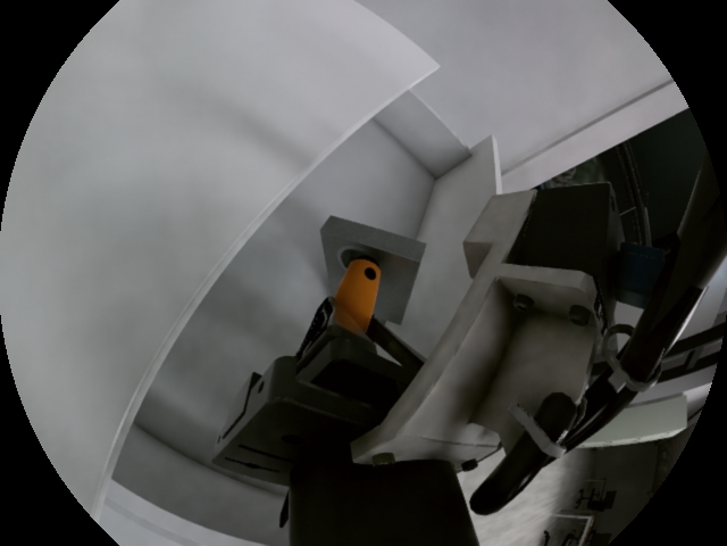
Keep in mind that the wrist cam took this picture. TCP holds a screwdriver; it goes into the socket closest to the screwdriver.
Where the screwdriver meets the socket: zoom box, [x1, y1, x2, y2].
[300, 210, 420, 330]
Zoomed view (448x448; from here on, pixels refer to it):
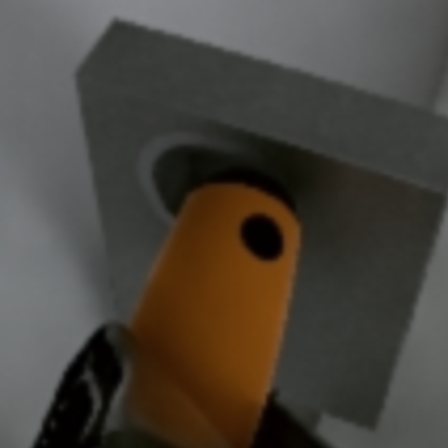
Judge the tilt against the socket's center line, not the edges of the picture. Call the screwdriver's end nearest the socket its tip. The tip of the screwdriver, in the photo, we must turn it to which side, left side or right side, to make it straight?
right
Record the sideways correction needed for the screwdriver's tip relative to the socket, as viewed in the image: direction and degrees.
Right, 7°
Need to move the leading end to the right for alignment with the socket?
no
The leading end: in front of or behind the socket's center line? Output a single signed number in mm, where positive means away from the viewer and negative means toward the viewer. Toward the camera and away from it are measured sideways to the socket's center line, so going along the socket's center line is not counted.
-7.7
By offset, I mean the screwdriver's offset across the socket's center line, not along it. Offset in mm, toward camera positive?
7.7 mm
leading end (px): (250, 196)
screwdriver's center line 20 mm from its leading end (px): (222, 282)
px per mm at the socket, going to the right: 5.1
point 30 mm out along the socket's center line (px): (153, 319)
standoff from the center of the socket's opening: 1.6 mm
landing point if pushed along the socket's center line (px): (253, 190)
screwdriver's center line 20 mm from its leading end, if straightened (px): (208, 278)
